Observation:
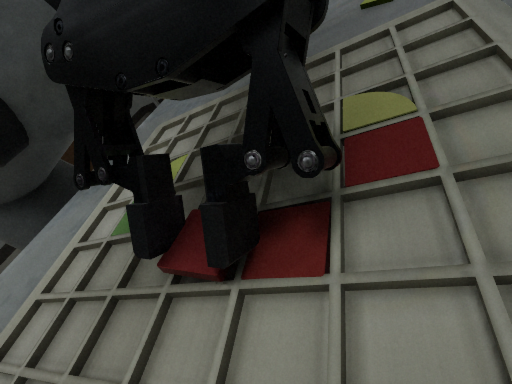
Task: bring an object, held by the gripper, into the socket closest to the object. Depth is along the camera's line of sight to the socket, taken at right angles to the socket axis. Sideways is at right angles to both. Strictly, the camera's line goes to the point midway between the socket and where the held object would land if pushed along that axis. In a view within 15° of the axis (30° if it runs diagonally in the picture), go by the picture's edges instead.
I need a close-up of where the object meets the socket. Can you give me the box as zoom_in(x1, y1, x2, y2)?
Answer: zoom_in(130, 170, 290, 330)
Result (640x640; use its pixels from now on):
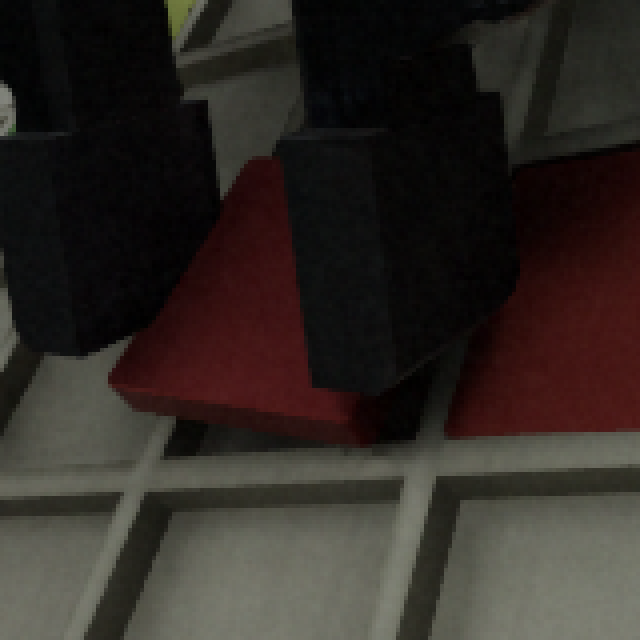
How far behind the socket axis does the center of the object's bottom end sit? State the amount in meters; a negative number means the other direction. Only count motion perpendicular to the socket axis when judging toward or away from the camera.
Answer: 0.0000
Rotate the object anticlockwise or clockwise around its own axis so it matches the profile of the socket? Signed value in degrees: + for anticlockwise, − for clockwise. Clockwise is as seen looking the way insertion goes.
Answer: 8
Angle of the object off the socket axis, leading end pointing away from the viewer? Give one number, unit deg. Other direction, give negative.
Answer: 4
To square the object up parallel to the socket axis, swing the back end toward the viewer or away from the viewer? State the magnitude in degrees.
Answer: 4° away
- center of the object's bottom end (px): [312, 296]
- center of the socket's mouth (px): [328, 310]
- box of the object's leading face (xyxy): [126, 181, 491, 449]
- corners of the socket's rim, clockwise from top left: [263, 214], [489, 168], [416, 442], [158, 460]
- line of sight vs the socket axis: 52°
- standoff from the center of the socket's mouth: 0.0024 m
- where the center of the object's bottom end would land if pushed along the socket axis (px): [327, 311]
